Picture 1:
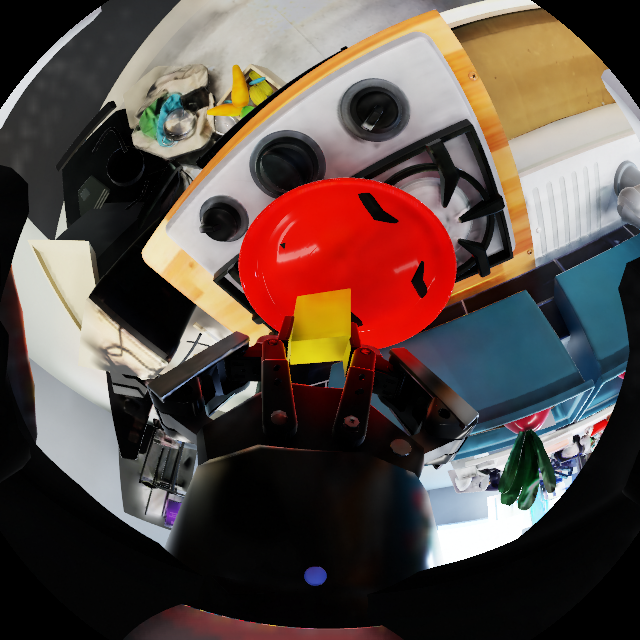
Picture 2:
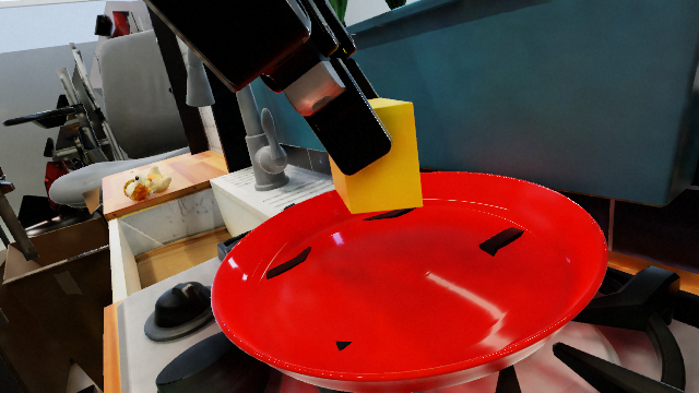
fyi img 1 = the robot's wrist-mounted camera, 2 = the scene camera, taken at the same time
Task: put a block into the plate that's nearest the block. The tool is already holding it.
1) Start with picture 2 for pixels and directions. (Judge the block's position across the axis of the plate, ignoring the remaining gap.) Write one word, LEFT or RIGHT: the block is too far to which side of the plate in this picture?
LEFT

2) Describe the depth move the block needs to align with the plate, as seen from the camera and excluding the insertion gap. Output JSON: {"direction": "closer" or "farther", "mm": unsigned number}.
{"direction": "farther", "mm": 19}

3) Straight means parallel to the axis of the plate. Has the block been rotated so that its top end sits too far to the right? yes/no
yes

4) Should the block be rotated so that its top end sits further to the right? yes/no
no

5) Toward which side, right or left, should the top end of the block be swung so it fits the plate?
left
